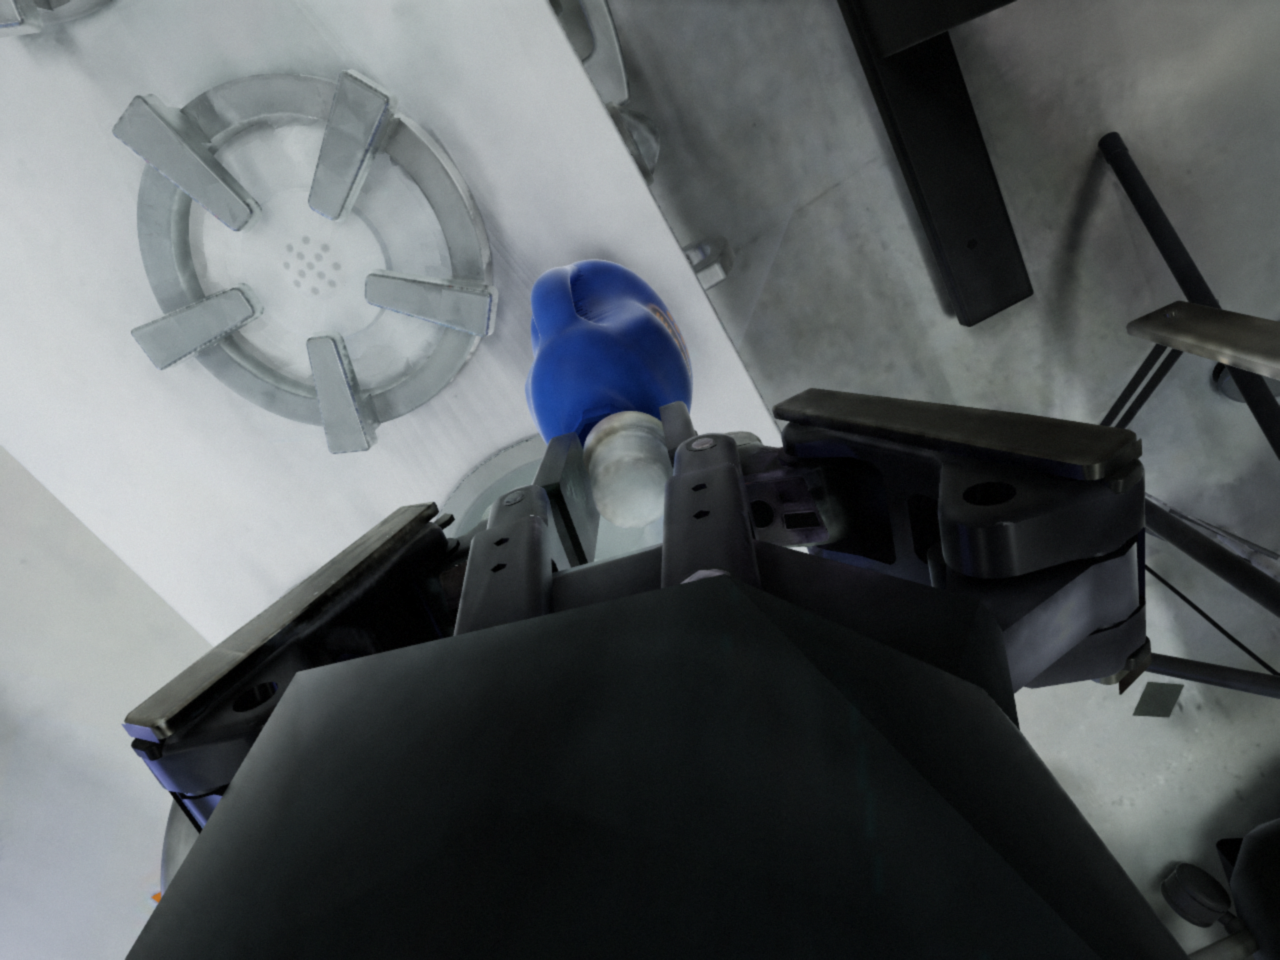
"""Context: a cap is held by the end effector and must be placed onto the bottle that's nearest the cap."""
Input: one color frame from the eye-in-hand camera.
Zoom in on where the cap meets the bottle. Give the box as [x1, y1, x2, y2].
[540, 350, 730, 540]
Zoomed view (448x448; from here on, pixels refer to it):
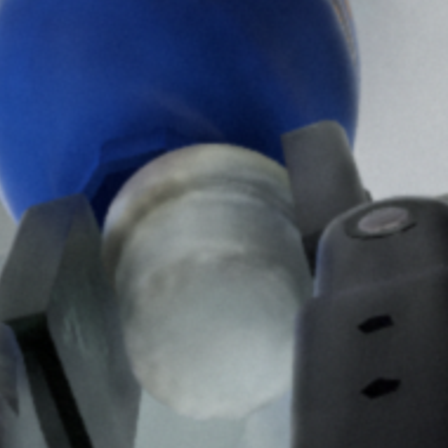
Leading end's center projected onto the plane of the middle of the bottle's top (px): (212,233)
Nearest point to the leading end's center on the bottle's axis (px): (152,242)
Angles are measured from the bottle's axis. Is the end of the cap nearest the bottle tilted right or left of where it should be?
left
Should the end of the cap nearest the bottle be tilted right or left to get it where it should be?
right
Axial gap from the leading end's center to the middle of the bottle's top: 3.5 mm
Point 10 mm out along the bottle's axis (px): (149,265)
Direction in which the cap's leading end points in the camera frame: [-0.03, -0.44, 0.90]
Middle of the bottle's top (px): (153,230)
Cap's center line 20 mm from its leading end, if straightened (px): (209,321)
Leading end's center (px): (212,244)
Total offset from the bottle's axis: 6.8 mm
